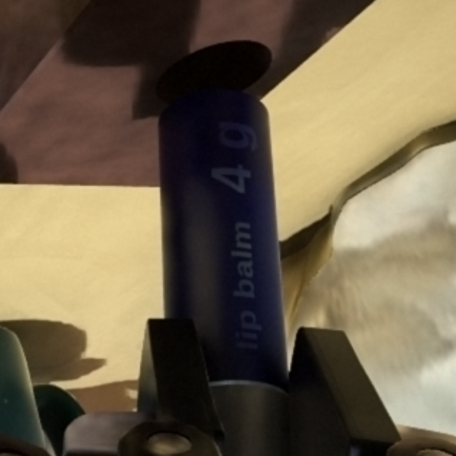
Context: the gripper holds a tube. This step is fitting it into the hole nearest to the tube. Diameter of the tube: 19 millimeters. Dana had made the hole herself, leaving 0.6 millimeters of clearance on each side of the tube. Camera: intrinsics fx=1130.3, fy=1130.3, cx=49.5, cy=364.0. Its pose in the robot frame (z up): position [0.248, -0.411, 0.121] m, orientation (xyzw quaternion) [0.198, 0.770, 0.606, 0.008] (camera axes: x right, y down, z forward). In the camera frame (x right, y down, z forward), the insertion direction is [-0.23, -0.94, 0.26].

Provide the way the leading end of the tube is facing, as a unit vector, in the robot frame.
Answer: [-0.19, 0.19, -0.96]
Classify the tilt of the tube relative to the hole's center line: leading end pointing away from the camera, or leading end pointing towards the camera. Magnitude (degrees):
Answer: Away, 11 degrees
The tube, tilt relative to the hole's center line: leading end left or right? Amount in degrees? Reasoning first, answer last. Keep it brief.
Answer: Leading end at (213,120)
50 mm back along its center line: (227,391)
If it were straight, that would be at (295,394)
The difference has a component of 62.9 px left
At about 6.43 px/mm, that's 62.9 / 6.43 = 9.8 mm
Its back end leans asin(9.8 / 50) = 11° that way, so its leading end points right
Final answer: Right, 11 degrees
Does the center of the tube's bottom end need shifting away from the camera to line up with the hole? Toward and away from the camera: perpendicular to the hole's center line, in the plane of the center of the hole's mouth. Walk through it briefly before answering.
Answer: Leading end at (213,120), hole at (213,75)
Gap along the axis ≈ 5.0 mm
Pushed straight in, it lands at (205,95)
Its miss has a component of 16.3 px away from the camera
Scale that way ≈ 2.66 px/mm
Offset = 16.3 / 2.66 = 6.1 mm
Final answer: No
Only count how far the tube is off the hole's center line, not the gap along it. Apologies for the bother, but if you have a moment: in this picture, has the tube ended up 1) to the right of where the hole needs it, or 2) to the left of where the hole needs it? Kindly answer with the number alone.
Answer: 2
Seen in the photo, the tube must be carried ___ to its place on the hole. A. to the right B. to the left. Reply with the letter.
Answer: A
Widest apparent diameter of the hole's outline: 122 px
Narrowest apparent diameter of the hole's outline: 55 px
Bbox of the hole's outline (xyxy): [155, 40, 272, 106]
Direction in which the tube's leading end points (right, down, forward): [0.01, -0.92, 0.38]
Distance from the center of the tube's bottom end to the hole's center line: 6.5 mm
